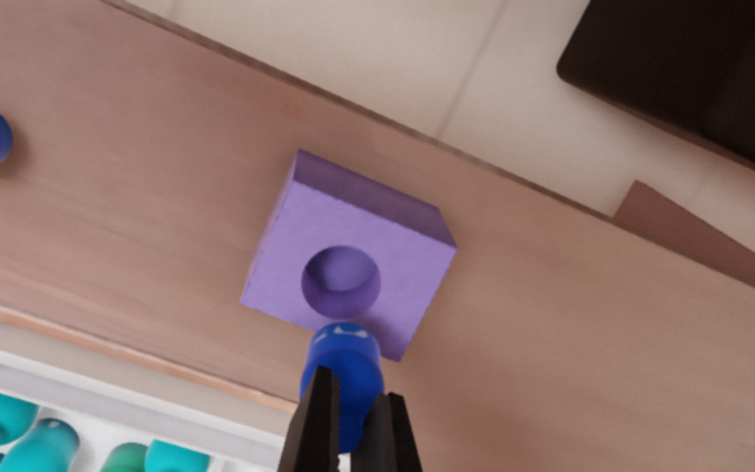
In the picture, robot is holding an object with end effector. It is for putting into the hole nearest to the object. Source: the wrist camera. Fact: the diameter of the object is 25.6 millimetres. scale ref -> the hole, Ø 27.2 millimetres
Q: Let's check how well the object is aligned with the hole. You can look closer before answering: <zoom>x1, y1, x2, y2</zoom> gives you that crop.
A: <zoom>200, 162, 510, 472</zoom>
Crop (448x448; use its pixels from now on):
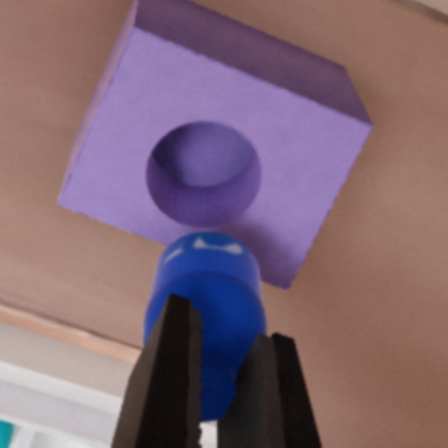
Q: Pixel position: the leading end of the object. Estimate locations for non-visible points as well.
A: (207, 274)
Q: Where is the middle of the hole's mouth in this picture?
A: (203, 175)
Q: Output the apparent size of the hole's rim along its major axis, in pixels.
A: 116 px
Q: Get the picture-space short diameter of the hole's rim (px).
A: 106 px
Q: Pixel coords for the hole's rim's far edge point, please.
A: (206, 227)
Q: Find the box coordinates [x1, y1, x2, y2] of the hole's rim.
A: [145, 121, 261, 227]
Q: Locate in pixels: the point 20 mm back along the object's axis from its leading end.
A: (205, 329)
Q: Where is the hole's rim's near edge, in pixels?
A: (201, 121)
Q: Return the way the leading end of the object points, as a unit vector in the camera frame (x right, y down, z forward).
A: [-0.02, -0.42, 0.91]
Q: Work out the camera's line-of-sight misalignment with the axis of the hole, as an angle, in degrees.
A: 23.1°
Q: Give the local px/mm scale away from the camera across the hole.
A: 3.9
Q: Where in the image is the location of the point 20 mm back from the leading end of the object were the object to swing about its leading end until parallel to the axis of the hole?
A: (209, 321)
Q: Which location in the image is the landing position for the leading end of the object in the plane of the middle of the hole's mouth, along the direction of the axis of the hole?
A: (205, 239)
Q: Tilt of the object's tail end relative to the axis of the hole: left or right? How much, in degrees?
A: left, 2.5°
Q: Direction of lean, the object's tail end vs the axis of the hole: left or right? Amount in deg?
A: left, 2.5°
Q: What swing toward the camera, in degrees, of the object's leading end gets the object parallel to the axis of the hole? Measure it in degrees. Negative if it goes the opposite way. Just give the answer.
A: -5.2
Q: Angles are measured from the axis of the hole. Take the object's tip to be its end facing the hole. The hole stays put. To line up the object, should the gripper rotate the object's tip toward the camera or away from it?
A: Rotate the tip 5.2° away from the camera.
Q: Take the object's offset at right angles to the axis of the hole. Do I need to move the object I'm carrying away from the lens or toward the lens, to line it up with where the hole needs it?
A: I need to move it toward the lens.
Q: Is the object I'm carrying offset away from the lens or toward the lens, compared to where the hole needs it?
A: It's offset away from the lens.
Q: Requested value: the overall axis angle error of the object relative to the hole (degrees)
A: 5.8°
